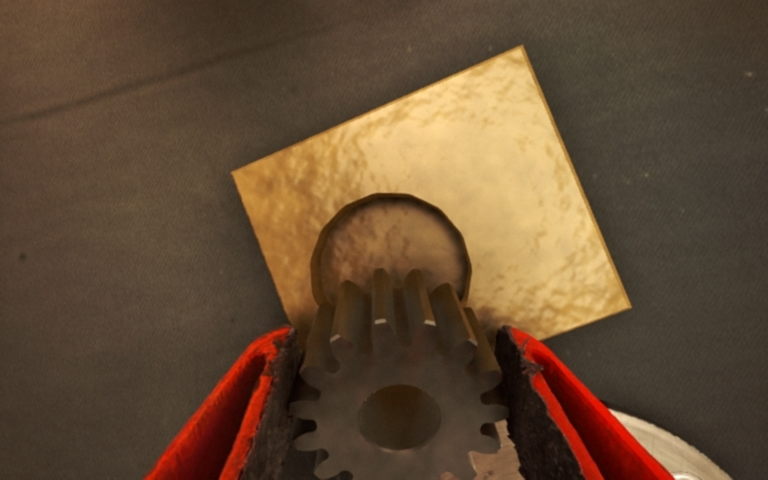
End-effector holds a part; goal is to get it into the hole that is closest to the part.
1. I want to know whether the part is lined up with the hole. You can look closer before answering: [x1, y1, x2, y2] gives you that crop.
[220, 70, 630, 480]
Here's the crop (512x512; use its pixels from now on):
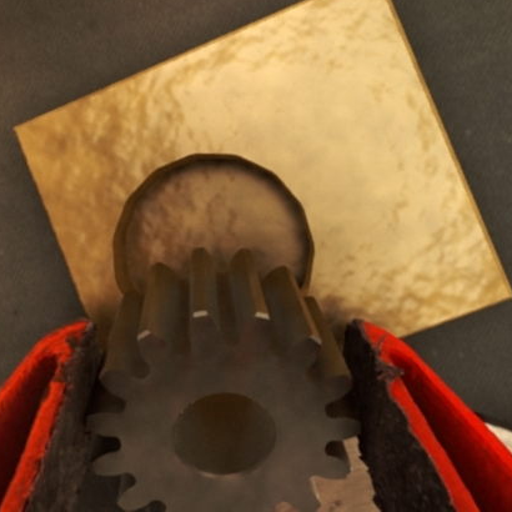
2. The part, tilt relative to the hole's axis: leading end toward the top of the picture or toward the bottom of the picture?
Up
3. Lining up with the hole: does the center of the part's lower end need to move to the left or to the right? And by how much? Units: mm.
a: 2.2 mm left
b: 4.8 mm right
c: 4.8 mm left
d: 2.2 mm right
a
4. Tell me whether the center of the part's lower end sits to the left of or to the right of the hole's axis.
Right
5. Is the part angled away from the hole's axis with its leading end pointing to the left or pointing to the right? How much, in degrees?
7° left
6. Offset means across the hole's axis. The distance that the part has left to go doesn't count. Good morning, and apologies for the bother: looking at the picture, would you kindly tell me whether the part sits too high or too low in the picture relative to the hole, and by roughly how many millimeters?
Too low, by 17.1 mm
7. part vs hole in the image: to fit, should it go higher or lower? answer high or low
high
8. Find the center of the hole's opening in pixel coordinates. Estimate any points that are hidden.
(211, 254)
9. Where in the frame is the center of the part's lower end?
(217, 345)
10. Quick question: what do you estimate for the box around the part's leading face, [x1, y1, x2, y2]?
[109, 245, 325, 433]
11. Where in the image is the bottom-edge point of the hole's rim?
(211, 355)
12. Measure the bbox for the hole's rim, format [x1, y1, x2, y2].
[112, 153, 313, 355]
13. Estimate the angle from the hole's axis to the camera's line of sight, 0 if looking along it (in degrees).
7
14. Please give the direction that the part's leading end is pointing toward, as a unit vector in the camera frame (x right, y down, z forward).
[-0.02, -0.30, 0.95]
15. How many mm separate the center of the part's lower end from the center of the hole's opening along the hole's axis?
Hard to tell when looking along the axis: roughly 2 to 15 mm. A side view would help.
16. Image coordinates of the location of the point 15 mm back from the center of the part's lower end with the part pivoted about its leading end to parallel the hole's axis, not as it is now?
(209, 368)
